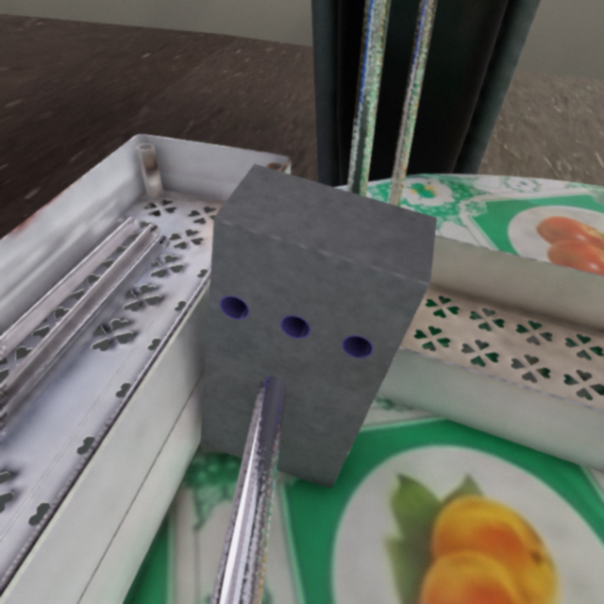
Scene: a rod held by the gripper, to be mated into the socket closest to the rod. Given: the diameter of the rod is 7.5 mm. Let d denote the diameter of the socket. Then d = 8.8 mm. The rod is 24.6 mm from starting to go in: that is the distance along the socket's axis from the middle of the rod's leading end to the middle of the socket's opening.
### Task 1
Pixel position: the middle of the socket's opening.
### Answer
(295, 327)

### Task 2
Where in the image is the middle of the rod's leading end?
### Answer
(272, 388)

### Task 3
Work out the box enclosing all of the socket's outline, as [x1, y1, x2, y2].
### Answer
[281, 316, 309, 337]

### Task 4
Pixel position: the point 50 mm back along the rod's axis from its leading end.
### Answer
(247, 533)

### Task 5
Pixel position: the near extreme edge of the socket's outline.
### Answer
(299, 317)

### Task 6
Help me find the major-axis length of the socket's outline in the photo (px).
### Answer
29 px

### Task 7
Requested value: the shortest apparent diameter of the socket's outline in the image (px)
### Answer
20 px

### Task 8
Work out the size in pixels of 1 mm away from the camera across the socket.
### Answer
2.2

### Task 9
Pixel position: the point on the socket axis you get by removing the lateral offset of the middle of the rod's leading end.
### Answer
(271, 388)

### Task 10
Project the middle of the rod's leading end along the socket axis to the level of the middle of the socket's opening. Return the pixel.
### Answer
(296, 327)

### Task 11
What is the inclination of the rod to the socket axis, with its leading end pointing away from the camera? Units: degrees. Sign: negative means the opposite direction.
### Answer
24

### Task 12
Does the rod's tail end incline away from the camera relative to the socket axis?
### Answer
No

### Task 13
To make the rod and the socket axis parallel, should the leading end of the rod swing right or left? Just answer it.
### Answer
Right

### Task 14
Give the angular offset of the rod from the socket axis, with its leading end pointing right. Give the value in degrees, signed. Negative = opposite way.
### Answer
-6

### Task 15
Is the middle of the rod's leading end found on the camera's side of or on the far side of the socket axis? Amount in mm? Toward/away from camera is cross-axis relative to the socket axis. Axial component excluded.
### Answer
Camera's side, 0.1 mm
